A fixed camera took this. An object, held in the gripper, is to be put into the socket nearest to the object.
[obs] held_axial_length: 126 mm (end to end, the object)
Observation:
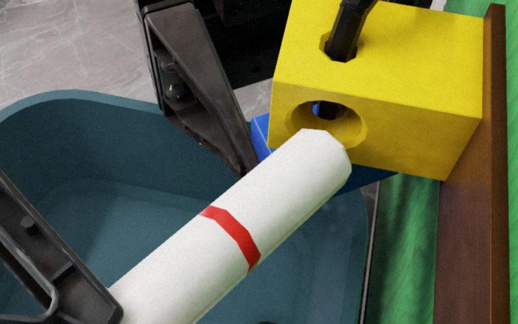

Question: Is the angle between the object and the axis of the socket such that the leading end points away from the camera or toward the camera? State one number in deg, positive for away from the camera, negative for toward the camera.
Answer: 4
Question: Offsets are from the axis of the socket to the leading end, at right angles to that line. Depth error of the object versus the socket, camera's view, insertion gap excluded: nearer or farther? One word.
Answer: farther
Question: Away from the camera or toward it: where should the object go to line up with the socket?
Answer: Toward it
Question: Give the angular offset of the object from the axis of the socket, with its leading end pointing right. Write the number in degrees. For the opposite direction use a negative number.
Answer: 32
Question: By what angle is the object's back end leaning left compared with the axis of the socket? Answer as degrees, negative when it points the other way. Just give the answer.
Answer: 32
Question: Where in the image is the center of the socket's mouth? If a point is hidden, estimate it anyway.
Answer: (325, 126)
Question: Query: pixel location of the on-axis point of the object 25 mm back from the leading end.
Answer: (266, 206)
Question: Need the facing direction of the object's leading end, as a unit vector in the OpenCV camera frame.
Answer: [0.69, -0.57, 0.45]
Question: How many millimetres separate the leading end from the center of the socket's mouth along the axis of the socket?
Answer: 7 mm
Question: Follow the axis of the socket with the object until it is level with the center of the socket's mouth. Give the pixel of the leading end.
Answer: (331, 133)
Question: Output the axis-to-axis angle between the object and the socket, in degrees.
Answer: 32°
